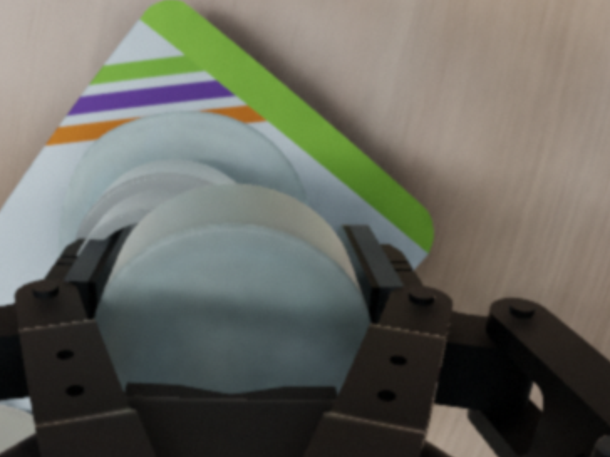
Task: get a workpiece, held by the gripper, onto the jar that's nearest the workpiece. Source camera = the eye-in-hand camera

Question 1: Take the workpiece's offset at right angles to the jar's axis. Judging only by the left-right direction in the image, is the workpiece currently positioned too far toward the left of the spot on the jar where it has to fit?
No
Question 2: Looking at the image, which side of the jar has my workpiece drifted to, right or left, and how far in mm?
Right, 15.9 mm
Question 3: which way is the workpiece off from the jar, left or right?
right
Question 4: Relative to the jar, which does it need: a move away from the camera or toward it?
away
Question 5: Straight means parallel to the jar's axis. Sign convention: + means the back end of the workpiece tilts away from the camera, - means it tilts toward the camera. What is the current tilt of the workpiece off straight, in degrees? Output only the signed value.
+5.2
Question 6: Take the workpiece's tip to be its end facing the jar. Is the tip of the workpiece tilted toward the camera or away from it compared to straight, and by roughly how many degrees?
Toward the camera, 5.2°
